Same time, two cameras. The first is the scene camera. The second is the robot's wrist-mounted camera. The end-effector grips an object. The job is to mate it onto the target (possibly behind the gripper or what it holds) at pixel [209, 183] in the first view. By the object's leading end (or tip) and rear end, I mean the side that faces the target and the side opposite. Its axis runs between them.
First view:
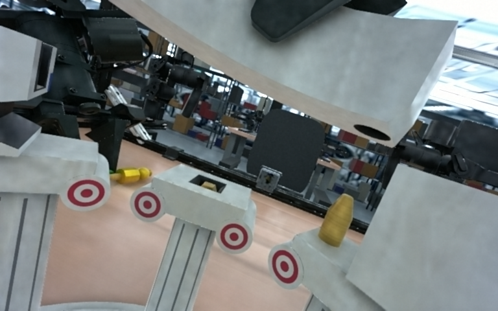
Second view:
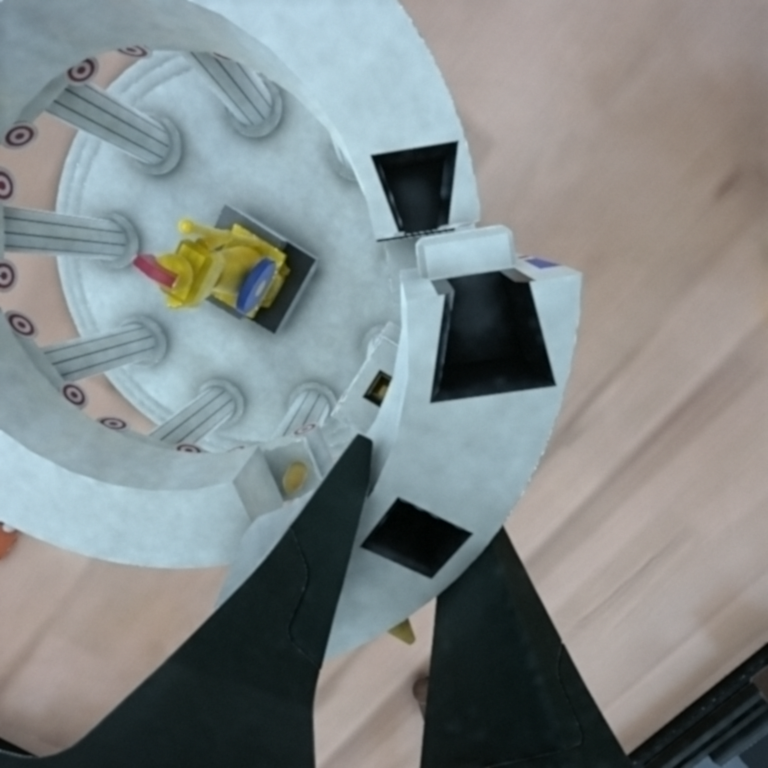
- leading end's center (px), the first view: [249, 73]
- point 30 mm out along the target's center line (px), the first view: [234, 103]
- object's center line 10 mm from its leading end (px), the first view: [263, 47]
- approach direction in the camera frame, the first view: [-0.32, 0.93, 0.16]
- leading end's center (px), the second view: [385, 442]
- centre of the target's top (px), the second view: [385, 392]
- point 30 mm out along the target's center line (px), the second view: [385, 420]
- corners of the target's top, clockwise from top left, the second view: [381, 336], [437, 369], [388, 444], [334, 413]
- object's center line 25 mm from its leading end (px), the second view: [386, 508]
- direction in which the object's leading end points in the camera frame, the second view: [0.00, -0.42, 0.91]
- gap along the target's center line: 41.3 mm
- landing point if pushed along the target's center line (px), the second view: [385, 397]
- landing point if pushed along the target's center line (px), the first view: [214, 183]
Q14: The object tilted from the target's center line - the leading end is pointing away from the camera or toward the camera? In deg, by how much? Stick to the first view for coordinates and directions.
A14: toward, 4°
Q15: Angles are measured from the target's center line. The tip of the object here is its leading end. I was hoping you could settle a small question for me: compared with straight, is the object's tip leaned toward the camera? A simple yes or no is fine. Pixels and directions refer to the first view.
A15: Yes
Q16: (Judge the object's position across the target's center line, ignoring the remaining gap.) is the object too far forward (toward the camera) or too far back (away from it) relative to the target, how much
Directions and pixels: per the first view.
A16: too far back, 0.9 mm
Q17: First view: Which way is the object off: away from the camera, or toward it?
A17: away
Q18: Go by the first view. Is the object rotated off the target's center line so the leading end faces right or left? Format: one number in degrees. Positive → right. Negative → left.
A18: -9
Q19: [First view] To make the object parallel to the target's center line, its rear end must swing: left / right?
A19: left
